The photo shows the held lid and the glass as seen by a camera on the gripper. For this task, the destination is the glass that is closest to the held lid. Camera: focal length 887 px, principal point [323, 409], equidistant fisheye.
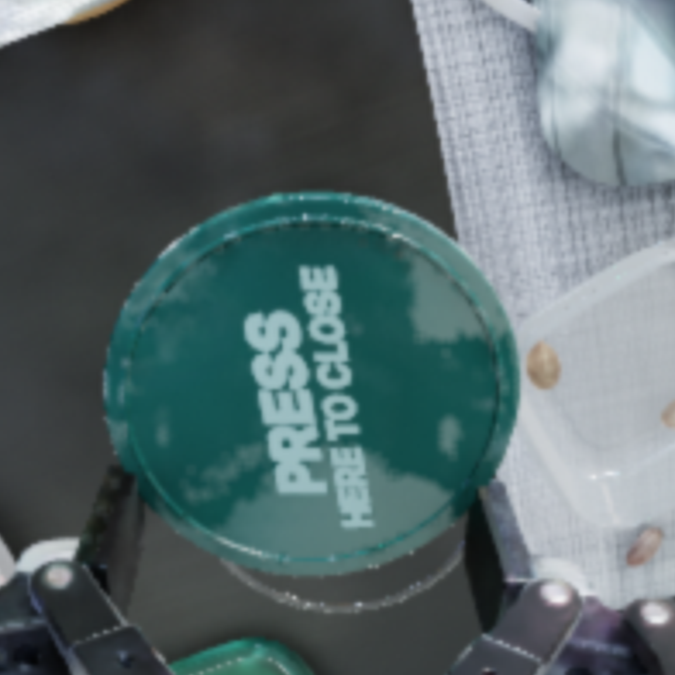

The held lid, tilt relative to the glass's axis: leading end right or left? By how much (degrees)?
0.6° left
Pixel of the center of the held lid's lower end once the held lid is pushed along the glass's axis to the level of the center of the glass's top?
[312, 379]
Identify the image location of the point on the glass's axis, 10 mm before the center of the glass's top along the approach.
[341, 517]
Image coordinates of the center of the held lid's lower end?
[312, 395]
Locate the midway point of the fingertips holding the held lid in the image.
[306, 486]
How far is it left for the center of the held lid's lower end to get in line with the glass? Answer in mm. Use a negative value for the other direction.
-6
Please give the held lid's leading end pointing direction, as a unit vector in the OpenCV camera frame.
[-0.01, -0.44, 0.90]
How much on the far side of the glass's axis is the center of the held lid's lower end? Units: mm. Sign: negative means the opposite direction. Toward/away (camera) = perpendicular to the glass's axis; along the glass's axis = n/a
-30
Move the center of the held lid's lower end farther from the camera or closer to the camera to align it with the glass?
Farther
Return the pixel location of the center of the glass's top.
[341, 494]
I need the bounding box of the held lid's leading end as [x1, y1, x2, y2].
[110, 191, 515, 563]
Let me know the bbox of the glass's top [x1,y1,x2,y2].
[190, 355, 491, 612]
